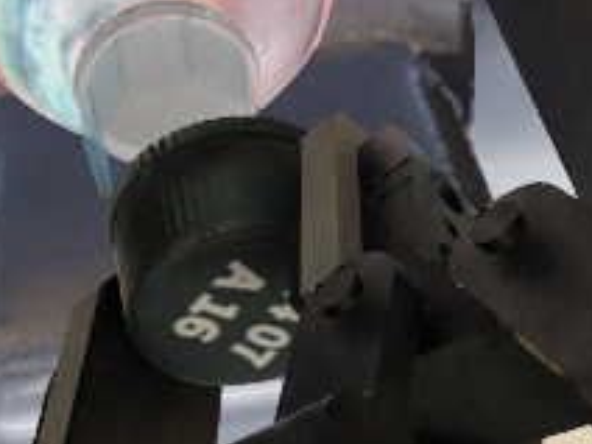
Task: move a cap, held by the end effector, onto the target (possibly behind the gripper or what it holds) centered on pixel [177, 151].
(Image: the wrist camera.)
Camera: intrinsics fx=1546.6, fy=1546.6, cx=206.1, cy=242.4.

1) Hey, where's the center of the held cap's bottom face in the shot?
[226, 205]
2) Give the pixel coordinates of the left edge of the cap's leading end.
[108, 227]
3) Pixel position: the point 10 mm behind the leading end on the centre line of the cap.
[239, 261]
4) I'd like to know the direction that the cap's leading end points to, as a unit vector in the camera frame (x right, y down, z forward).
[-0.15, -0.72, 0.68]
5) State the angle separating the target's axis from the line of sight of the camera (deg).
37
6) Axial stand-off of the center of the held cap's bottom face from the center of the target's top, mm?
13.8 mm
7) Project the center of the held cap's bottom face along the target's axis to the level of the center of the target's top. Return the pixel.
[215, 142]
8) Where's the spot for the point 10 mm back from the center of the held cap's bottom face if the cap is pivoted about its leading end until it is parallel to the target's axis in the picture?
[236, 255]
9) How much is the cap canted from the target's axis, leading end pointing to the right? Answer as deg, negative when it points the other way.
-2
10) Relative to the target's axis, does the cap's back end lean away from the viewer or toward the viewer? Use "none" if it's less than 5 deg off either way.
Away
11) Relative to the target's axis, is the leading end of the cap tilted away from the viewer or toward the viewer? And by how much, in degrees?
6 deg toward
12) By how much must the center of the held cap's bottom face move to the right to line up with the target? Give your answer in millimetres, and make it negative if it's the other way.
-5.2
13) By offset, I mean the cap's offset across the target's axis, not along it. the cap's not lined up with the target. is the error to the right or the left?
to the right
